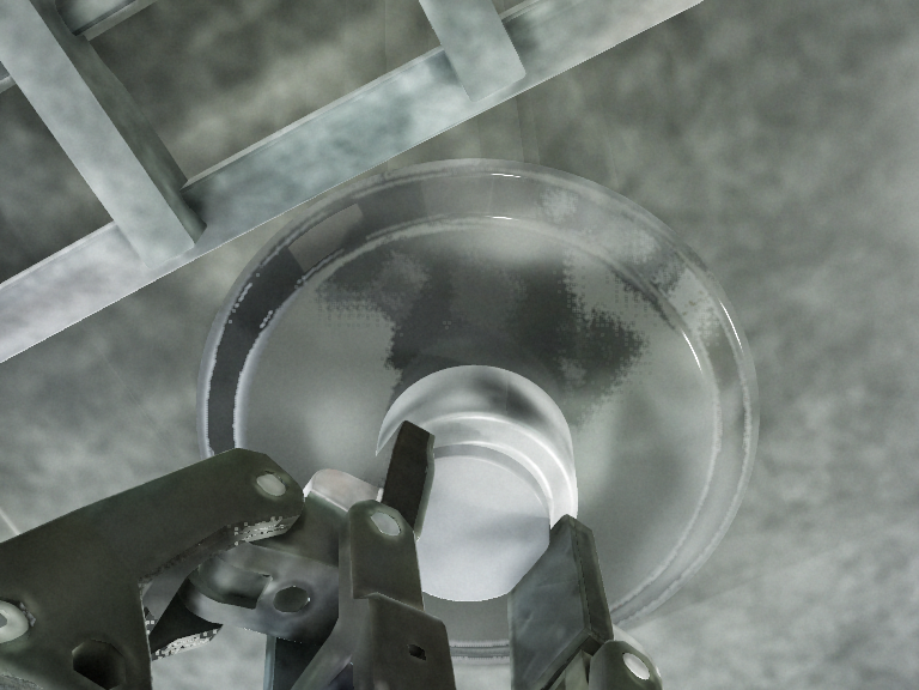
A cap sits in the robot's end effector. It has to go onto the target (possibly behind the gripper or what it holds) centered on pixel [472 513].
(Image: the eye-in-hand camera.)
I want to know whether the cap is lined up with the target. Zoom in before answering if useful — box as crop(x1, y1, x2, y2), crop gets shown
crop(330, 320, 630, 620)
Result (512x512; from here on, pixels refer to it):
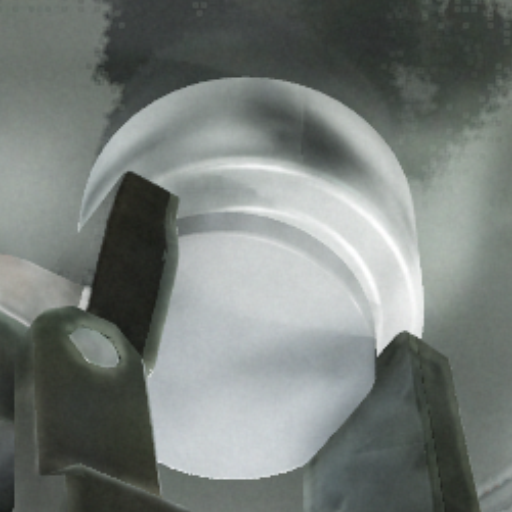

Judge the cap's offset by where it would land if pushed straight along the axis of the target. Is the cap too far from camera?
No

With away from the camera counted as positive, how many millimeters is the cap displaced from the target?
-2.6 mm

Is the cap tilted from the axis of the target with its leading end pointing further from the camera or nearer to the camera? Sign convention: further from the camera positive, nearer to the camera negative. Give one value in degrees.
-1.3

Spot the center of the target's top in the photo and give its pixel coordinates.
[242, 330]

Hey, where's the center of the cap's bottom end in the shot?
[230, 334]

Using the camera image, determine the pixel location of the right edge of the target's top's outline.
[375, 337]

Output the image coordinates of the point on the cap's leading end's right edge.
[375, 345]

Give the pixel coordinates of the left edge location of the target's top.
[110, 322]

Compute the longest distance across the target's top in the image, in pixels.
265

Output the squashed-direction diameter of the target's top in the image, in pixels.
224

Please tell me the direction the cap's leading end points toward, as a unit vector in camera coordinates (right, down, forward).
[0.06, -0.40, 0.92]

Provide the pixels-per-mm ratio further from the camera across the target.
6.9

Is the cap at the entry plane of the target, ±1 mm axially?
no

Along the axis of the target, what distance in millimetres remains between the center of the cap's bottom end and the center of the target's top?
5.3 mm

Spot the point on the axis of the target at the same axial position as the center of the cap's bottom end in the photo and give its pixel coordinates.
[241, 354]

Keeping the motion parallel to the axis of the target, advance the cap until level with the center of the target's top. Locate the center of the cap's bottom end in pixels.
[231, 311]

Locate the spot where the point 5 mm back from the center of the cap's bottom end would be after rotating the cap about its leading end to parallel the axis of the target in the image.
[229, 358]
